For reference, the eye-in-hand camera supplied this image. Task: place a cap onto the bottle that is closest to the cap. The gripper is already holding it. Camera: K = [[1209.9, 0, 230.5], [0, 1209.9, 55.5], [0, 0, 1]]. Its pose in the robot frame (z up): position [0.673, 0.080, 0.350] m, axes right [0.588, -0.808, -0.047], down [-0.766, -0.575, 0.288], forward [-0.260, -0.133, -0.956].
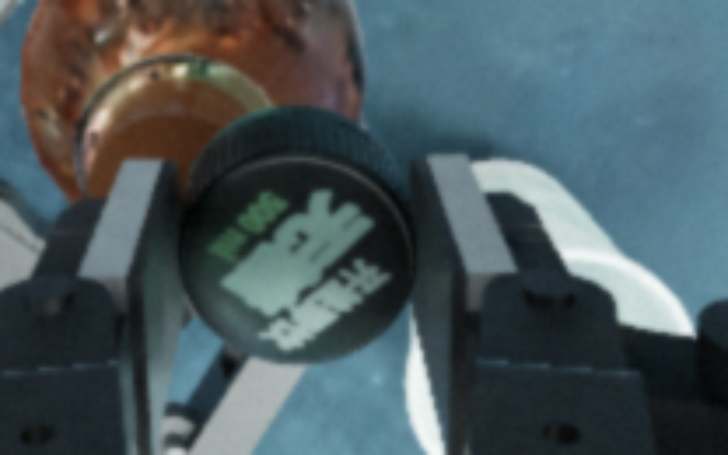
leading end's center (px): (294, 209)
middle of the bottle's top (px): (174, 197)
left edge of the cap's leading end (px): (183, 197)
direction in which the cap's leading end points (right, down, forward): [0.05, -0.29, 0.96]
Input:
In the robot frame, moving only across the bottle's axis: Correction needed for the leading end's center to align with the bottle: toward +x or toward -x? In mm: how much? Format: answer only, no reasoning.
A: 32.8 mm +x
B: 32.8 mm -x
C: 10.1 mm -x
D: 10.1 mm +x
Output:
C
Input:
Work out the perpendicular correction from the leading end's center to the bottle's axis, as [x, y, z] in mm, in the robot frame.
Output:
[-10.1, 13.5, 0.0]
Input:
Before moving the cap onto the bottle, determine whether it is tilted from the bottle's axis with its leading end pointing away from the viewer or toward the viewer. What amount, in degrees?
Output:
0°
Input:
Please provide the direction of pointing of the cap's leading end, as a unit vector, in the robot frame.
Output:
[0.00, 0.00, -1.00]
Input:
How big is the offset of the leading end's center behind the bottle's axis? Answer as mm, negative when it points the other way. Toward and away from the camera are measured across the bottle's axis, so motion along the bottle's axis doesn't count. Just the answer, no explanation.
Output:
-1.9
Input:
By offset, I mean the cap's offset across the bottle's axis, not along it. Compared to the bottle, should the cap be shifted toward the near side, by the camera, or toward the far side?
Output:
Toward the far side, 1.9 mm.
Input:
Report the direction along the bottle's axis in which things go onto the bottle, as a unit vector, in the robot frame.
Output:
[0.00, 0.00, -1.00]
